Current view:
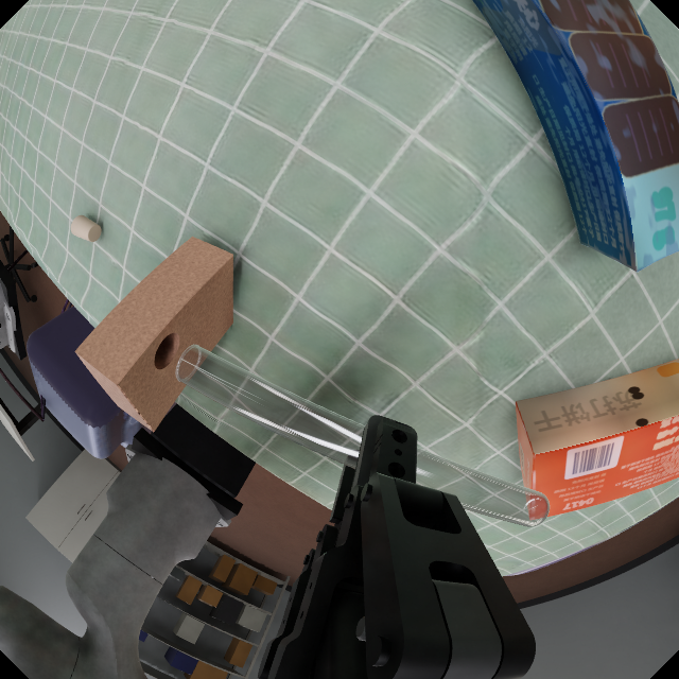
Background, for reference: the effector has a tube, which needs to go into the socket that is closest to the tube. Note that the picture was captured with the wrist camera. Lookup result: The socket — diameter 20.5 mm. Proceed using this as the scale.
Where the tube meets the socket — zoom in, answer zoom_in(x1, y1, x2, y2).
zoom_in(70, 270, 320, 520)
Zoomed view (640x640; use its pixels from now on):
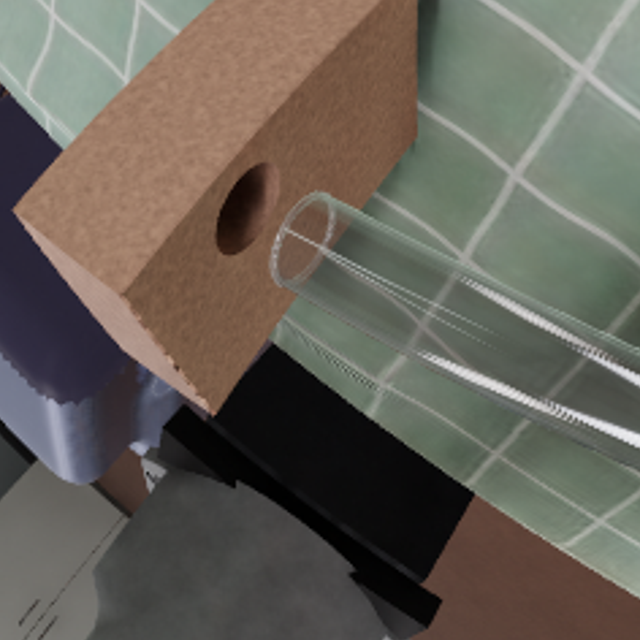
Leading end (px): (301, 238)
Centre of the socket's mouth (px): (248, 209)
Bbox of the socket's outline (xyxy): [215, 161, 280, 255]
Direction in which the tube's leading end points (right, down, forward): [-0.91, -0.40, 0.08]
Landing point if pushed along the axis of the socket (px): (246, 205)
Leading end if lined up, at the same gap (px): (302, 241)

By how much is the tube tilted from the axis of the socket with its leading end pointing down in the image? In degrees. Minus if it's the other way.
1

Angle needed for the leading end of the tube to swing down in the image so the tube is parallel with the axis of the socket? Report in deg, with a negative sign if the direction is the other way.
-1

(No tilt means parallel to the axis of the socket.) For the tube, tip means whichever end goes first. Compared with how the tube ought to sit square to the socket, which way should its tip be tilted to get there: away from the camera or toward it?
Toward it

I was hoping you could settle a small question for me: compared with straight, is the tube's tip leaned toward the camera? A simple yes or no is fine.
No
